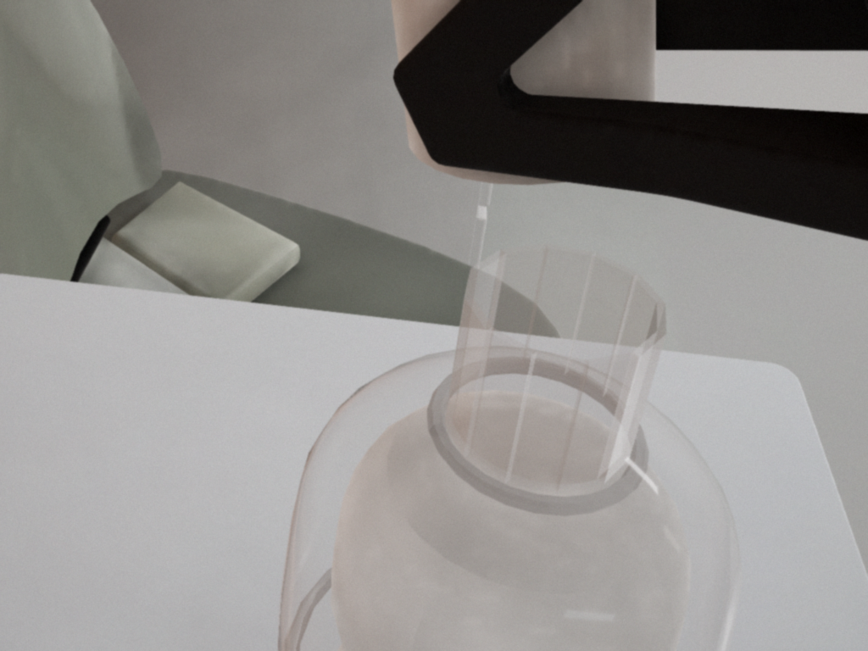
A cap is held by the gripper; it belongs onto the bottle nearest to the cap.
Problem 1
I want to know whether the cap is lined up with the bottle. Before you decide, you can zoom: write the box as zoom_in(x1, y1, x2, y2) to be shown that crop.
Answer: zoom_in(200, 0, 700, 500)
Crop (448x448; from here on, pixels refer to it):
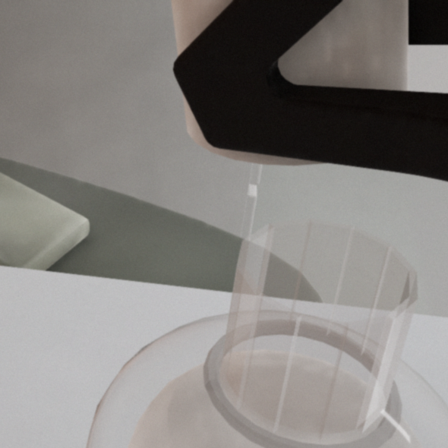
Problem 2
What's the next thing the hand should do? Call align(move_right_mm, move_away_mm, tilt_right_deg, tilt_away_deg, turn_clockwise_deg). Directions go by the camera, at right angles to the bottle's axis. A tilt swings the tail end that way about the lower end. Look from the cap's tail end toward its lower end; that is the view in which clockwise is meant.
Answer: align(10.6, -6.8, 12, -2, 0)
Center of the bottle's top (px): (328, 268)
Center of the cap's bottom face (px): (295, 118)
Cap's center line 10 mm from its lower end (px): (292, 60)
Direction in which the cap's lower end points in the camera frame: [0.09, 0.84, 0.53]
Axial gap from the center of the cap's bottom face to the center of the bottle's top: 24.0 mm
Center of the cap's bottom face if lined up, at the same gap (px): (355, 148)
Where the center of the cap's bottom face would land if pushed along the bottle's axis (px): (273, 236)
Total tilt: 13°
